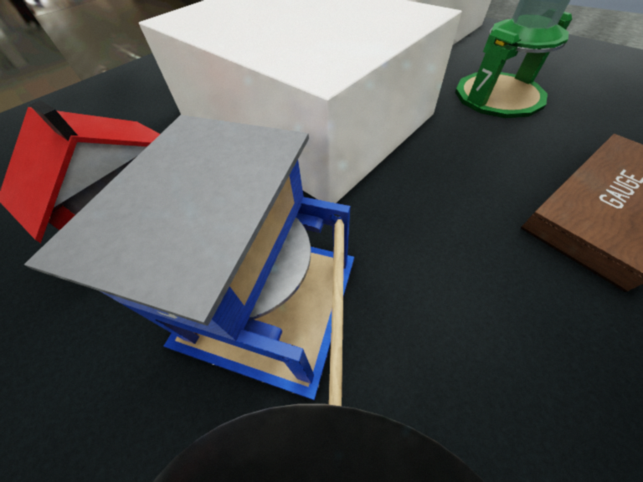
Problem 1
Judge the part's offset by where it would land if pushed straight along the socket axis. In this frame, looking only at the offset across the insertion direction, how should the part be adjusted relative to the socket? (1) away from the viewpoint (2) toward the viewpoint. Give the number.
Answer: 1
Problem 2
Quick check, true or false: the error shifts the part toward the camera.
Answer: True
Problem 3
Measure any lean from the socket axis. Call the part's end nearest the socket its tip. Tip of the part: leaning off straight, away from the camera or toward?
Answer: Toward
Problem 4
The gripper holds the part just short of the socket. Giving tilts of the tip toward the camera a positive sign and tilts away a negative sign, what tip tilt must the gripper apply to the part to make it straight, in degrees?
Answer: -4°
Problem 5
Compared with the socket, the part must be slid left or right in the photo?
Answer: Left
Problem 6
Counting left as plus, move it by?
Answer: 3.4 mm
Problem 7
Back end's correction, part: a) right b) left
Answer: b
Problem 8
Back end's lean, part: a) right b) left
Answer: a
